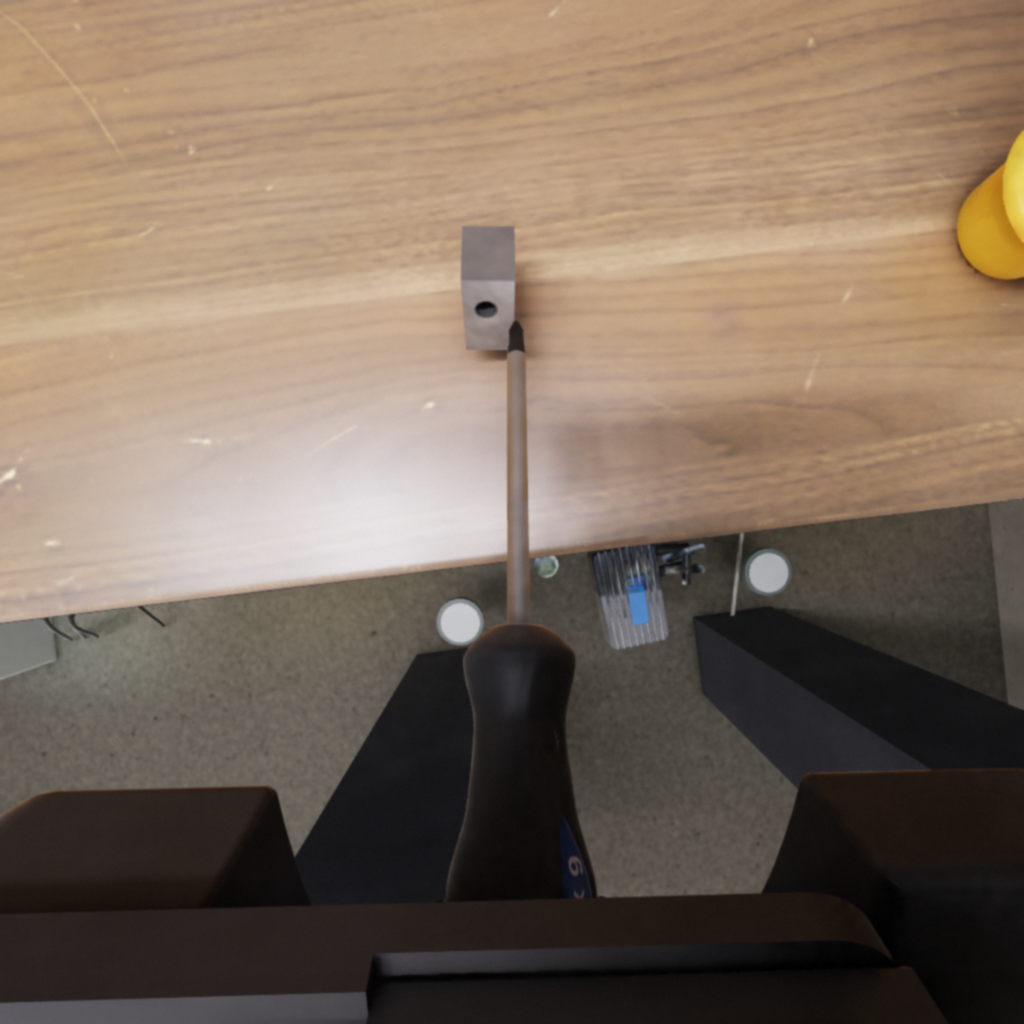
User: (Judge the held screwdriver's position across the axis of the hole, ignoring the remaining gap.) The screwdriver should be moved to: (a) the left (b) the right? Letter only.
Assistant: a

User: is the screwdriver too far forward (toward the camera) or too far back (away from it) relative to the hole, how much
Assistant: too far back, 3.2 mm

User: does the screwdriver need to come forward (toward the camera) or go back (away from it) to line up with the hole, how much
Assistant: forward, 3.2 mm
